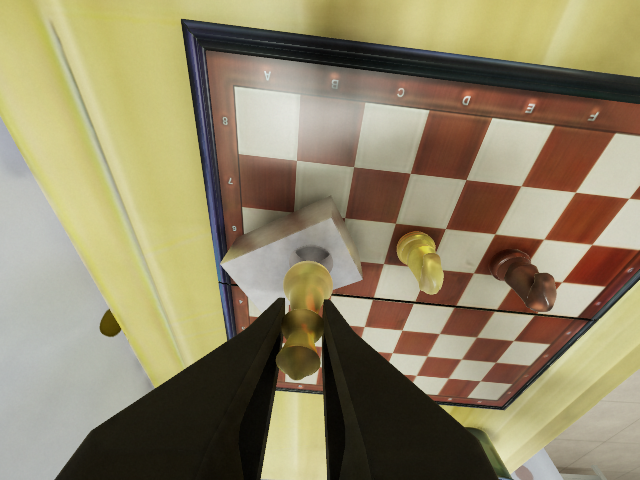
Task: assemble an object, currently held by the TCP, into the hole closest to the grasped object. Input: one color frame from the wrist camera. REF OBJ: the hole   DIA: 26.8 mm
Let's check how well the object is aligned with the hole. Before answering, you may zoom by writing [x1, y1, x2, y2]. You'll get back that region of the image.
[210, 180, 450, 420]
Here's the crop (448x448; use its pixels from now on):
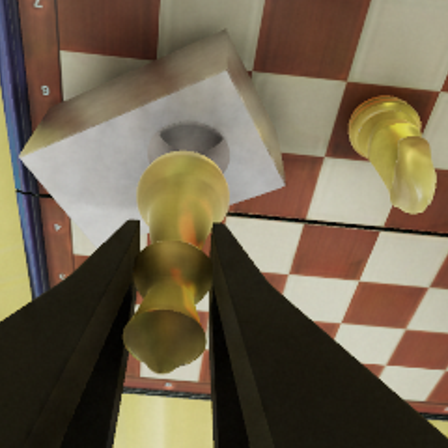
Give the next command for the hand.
Tilt the object's tail end 6° away from the viewer, pivoting on its leading end. Move the object 1.7 mm away from the viewer. Then push it straight in.
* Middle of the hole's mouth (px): (188, 156)
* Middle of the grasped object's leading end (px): (184, 186)
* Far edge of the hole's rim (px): (185, 187)
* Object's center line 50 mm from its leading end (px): (164, 337)
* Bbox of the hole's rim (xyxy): [147, 120, 230, 187]
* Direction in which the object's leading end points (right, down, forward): [0.03, -0.42, 0.91]
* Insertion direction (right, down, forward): [0.03, -0.52, 0.86]
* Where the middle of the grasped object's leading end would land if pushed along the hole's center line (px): (187, 151)
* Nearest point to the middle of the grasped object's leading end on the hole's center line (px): (185, 191)
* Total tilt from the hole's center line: 6°
